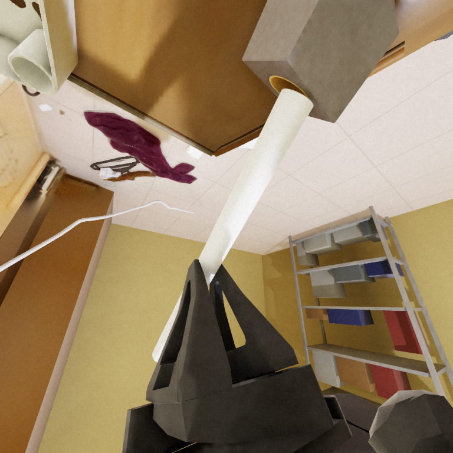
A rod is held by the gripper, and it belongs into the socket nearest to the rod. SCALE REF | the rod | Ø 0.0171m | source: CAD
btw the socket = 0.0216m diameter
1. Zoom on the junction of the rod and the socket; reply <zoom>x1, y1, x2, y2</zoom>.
<zoom>200, 40, 380, 220</zoom>
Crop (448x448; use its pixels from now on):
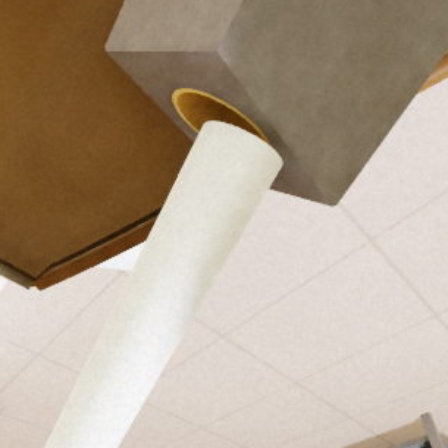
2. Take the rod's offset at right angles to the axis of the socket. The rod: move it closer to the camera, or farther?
Farther
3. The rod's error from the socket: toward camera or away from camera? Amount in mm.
Toward camera, 7.2 mm.
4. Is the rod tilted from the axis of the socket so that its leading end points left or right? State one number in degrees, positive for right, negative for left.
-3.3
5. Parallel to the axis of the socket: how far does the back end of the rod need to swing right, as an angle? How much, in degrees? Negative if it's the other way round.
-3.3
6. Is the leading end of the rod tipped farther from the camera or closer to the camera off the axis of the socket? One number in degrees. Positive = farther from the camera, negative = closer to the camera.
-1.2
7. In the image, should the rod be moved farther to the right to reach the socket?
No
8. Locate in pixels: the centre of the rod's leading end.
[242, 146]
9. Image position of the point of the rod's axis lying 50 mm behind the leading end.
[119, 373]
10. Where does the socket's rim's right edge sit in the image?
[266, 156]
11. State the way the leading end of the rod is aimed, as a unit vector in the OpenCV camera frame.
[0.42, -0.79, -0.44]
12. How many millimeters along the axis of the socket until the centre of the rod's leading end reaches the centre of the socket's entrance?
2.7 mm
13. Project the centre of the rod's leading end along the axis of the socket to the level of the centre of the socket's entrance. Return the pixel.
[251, 130]
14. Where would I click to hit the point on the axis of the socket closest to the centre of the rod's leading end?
[213, 141]
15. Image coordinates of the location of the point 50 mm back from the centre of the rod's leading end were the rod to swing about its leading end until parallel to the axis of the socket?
[109, 369]
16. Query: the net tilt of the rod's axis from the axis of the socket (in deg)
3.5°
